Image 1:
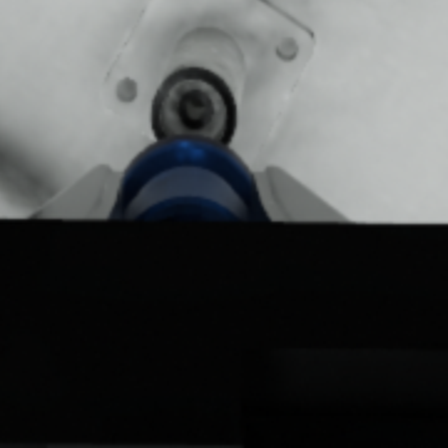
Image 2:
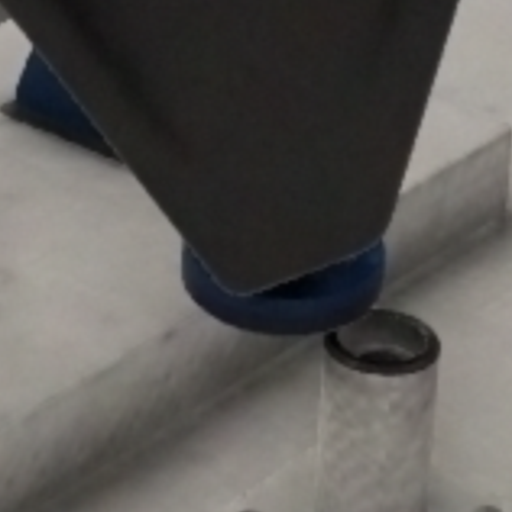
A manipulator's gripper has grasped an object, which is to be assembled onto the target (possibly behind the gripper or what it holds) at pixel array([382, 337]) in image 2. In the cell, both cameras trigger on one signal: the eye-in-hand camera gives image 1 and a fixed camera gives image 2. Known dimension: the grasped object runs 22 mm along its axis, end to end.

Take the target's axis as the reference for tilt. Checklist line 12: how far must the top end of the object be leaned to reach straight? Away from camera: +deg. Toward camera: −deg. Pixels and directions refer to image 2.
5°
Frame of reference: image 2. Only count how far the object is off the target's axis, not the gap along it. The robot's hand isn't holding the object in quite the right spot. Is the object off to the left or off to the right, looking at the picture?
It's off to the left.
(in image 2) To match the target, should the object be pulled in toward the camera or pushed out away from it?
Pulled in
